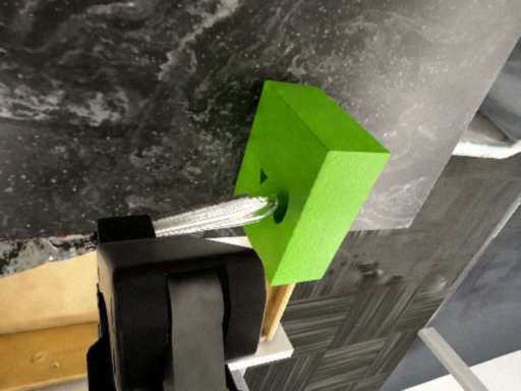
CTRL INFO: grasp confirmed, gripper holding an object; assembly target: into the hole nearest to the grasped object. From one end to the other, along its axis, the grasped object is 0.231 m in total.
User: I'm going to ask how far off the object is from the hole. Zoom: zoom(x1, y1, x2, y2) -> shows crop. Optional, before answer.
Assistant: zoom(150, 120, 310, 280)
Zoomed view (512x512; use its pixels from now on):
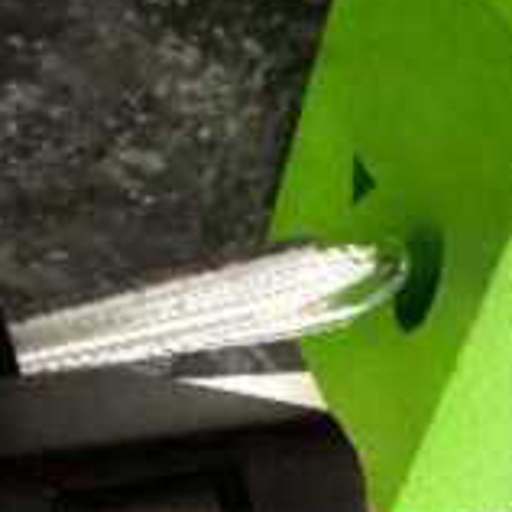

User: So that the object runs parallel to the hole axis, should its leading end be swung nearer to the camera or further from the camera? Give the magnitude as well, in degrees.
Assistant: 8° nearer

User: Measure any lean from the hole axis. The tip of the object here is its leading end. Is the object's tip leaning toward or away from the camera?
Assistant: It's leaning away from the camera.

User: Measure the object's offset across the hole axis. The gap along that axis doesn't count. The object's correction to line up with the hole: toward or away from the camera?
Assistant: Toward

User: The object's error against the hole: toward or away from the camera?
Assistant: Away

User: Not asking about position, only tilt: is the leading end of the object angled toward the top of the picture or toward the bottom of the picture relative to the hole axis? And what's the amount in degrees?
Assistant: 7° up

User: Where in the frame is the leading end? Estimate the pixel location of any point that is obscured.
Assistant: x=405, y=264

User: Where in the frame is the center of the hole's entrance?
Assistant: x=417, y=276

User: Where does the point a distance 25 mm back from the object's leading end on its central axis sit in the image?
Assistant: x=291, y=285

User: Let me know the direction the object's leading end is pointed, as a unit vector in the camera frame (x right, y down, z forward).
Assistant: [0.81, -0.13, 0.57]

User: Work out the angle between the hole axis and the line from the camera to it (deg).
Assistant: 61

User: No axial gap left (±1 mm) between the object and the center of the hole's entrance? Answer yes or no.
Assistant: Yes

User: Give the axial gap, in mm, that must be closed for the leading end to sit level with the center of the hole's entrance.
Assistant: 0.5 mm

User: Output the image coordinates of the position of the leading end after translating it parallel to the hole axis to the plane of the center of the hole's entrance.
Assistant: x=407, y=264
